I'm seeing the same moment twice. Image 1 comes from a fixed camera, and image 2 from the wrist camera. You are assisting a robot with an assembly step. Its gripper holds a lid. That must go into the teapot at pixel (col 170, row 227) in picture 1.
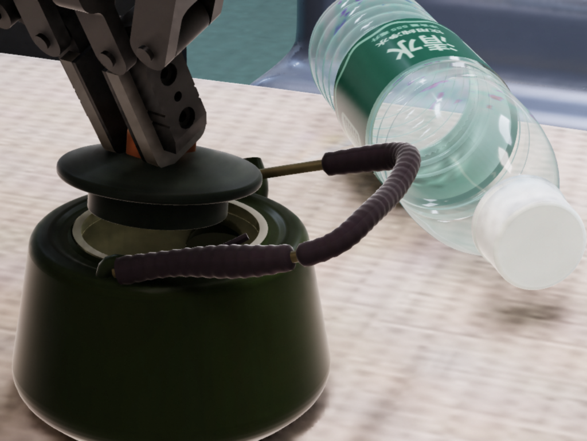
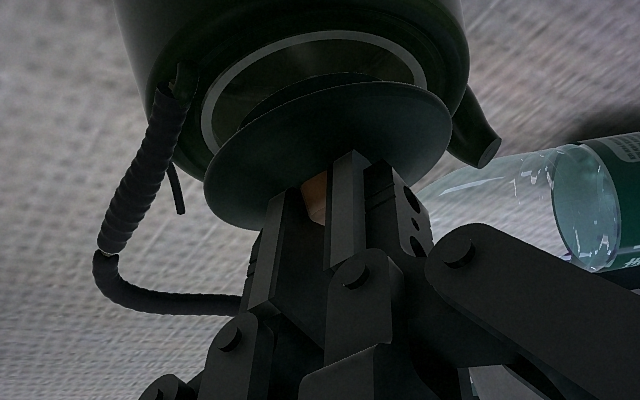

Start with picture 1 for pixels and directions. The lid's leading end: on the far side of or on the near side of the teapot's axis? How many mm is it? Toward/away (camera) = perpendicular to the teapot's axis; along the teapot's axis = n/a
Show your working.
Picture 1: leading end at [157, 210], teapot at [170, 227]
Picture 2: leading end at [316, 127], teapot at [316, 117]
Let g be the gap along the axis, d the offset away from picture 1's camera, and s the offset to the right in picture 1
s ≈ -3.8 mm
In picture 1 it looks 5.2 mm out along the axis: 0.92 g + 0.39 d = 5.2
In picture 2 it looks -0.5 mm across the axis (right is positive): 0.96 d - 0.29 s = -0.5
Solving: g = 6.4 mm, d = -1.7 mm
So: 1.7 mm to the near side
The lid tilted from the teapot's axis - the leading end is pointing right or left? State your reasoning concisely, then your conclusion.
Leading end at [157, 210]
10 mm back along its center line: [159, 177]
If it were straight, that would be at [157, 179]
The difference has a component of 2.5 px right
At about 3.36 px/mm, that's 2.5 / 3.36 = 0.7 mm
Its rear end leans asin(0.7 / 10) = 4° that way, so its leading end points left
So: left
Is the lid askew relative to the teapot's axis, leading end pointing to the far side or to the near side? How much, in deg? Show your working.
If it were straight, the lid would be seen about 68° from end-on
It's seen about 74° from end-on
Its rear end leans 74 - 68 = 6° to the far side, so its leading end points to the near side
So: 6° to the near side
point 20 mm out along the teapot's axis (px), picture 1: [169, 165]
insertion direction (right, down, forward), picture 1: [-0.01, 0.92, 0.39]
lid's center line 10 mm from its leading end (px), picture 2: [328, 160]
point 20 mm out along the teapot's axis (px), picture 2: [331, 180]
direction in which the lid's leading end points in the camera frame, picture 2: [-0.28, -0.86, 0.42]
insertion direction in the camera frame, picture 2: [-0.19, -0.84, 0.51]
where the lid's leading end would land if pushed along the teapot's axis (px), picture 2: [312, 107]
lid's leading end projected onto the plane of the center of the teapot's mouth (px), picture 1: [157, 229]
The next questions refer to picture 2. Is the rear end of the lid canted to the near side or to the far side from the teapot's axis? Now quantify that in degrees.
6° to the far side
